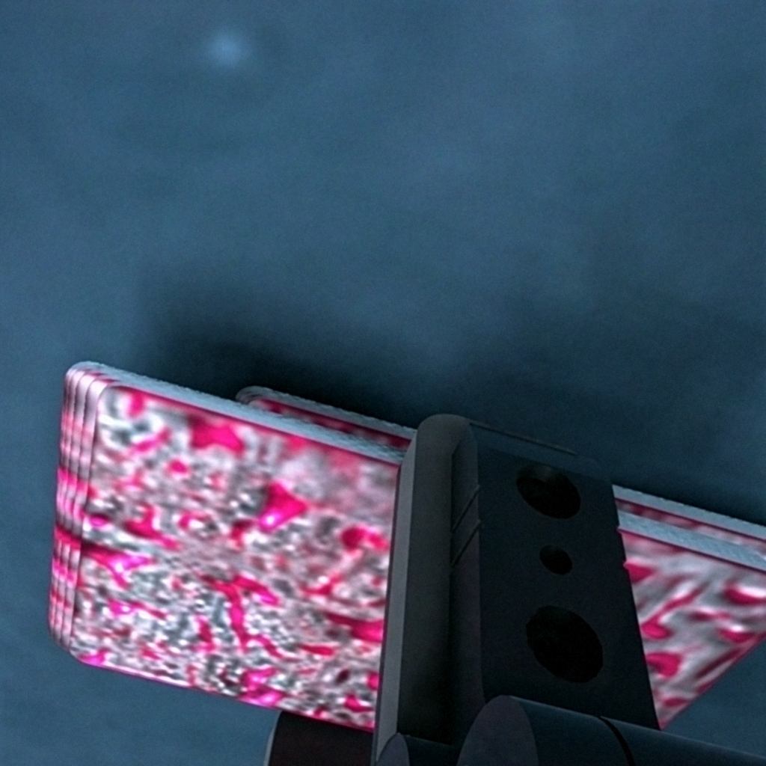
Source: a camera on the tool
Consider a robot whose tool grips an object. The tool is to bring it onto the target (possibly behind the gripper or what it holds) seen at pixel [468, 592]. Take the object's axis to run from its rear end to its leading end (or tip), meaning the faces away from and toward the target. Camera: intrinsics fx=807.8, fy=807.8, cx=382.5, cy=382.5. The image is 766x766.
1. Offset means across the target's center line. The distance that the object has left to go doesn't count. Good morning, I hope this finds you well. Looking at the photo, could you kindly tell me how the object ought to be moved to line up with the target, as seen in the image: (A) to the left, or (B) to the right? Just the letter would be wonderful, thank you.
B
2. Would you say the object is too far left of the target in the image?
Yes
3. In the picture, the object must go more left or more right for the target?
More right
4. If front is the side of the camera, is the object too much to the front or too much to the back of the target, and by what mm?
Too much to the front, 17.1 mm.
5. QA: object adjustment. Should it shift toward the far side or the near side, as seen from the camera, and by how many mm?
Far side, 17.1 mm
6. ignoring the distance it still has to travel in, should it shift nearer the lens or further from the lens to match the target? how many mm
further from the lens, 17.1 mm
